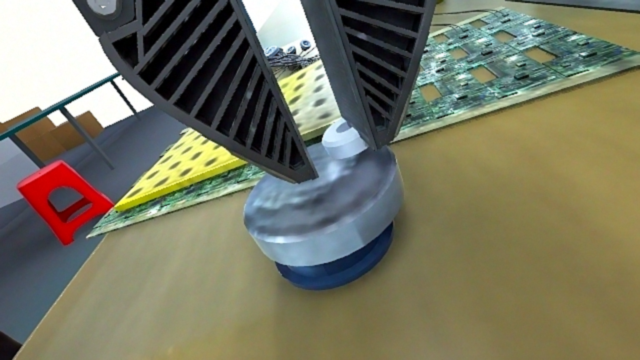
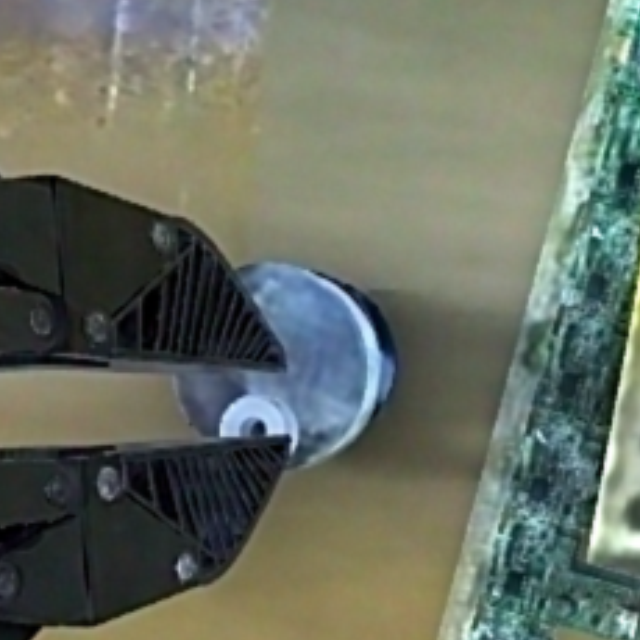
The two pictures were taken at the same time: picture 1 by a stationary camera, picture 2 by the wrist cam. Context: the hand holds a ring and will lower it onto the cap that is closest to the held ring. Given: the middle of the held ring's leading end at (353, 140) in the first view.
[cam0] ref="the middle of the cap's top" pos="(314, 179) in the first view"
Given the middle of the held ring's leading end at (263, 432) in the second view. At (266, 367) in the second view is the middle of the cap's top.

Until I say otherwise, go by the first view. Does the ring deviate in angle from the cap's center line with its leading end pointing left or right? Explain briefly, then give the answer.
Leading end at (353, 140)
10 mm back along its center line: (337, 110)
If it were straight, that would be at (341, 109)
The difference has a component of 4.1 px left
At about 3.81 px/mm, that's 4.1 / 3.81 = 1.1 mm
Its rear end leans asin(1.1 / 10) = 6° that way, so its leading end points right
So: right
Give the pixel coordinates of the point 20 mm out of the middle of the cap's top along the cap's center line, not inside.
(284, 117)
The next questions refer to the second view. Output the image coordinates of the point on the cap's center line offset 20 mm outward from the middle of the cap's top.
(220, 361)
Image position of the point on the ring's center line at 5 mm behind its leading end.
(253, 430)
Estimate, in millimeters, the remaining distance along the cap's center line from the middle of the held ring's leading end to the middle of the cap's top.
5.1 mm
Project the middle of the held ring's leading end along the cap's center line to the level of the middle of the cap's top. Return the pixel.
(274, 432)
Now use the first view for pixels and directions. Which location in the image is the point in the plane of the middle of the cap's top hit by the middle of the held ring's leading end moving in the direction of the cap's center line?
(359, 155)
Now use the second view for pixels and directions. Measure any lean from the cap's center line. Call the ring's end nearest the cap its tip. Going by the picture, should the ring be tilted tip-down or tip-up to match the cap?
tip-up
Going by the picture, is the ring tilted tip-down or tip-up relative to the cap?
tip-down
